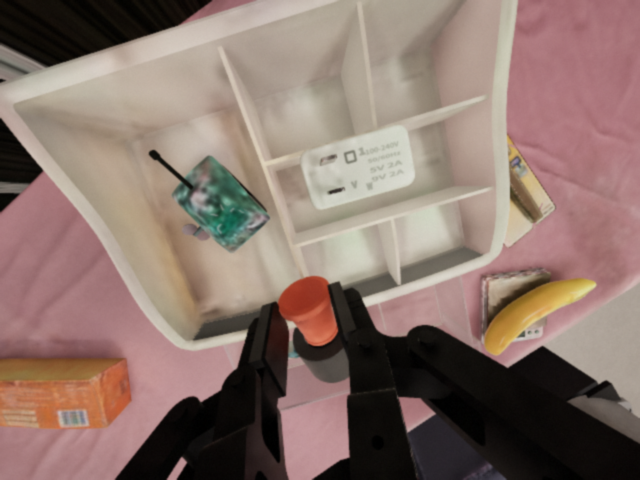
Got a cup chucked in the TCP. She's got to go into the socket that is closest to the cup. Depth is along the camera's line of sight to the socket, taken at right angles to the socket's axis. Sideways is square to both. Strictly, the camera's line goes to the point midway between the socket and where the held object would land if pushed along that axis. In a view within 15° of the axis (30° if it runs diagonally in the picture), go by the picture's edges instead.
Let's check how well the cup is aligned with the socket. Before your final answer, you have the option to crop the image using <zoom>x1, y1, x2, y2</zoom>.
<zoom>270, 290, 430, 450</zoom>
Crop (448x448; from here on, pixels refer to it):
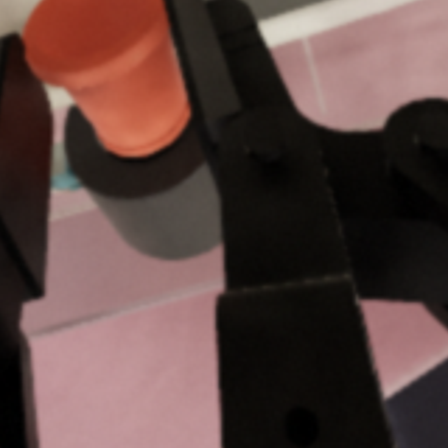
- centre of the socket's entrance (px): [145, 109]
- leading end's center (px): [145, 113]
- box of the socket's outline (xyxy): [94, 63, 197, 162]
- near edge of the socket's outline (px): [169, 151]
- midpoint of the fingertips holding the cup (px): [106, 69]
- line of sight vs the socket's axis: 40 degrees
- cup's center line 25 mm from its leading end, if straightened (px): [100, 37]
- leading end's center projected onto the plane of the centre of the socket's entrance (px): [174, 163]

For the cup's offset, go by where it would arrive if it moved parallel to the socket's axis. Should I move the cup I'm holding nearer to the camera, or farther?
I should move it farther.

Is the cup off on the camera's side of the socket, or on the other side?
the camera's side

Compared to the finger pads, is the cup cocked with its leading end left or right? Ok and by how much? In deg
right, 3 degrees

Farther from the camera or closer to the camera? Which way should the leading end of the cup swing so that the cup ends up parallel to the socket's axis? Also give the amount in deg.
farther, 5 degrees

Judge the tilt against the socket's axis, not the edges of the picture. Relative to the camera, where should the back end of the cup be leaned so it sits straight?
Toward the camera
